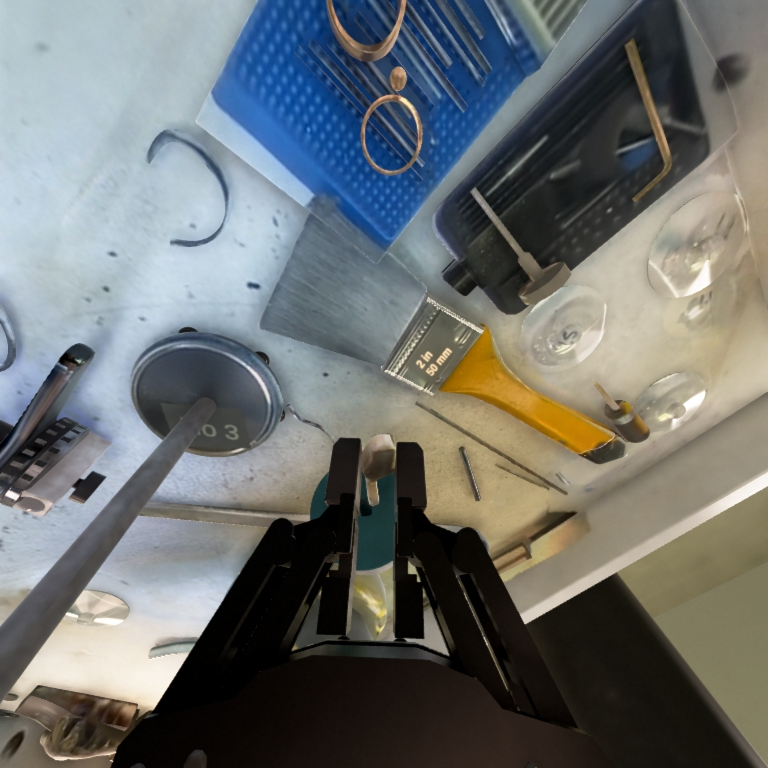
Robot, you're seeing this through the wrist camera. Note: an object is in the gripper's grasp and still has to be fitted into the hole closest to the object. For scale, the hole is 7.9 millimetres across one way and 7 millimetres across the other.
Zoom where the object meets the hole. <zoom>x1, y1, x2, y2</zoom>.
<zoom>310, 450, 410, 550</zoom>
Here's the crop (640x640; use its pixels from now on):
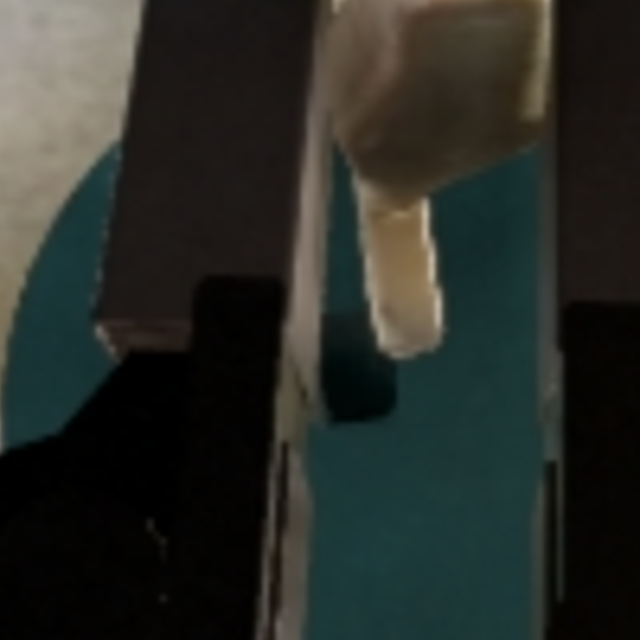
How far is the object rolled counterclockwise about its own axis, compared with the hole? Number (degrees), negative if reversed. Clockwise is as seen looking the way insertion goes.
6.2
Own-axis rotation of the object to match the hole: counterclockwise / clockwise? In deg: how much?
6.2° clockwise
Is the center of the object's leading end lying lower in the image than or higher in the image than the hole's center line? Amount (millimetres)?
2.6 mm higher
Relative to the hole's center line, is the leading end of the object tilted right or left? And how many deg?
0.1° left
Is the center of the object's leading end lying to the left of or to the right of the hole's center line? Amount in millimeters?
4.5 mm right
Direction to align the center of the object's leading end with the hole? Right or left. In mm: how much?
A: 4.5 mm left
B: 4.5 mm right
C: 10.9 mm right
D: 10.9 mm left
A
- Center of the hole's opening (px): [346, 366]
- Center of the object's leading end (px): [406, 317]
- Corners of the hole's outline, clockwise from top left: [295, 317], [388, 306], [399, 416], [302, 429]
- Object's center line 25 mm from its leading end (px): [395, 221]
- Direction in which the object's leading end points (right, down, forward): [0.00, 0.56, 0.83]
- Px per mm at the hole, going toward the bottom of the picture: 14.3
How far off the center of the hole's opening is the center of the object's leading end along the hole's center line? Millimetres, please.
Unclear when looking along the axis: roughly 0 to 14 mm. A look from the side would help.
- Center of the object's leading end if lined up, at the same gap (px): [343, 354]
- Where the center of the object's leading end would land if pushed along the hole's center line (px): [408, 330]
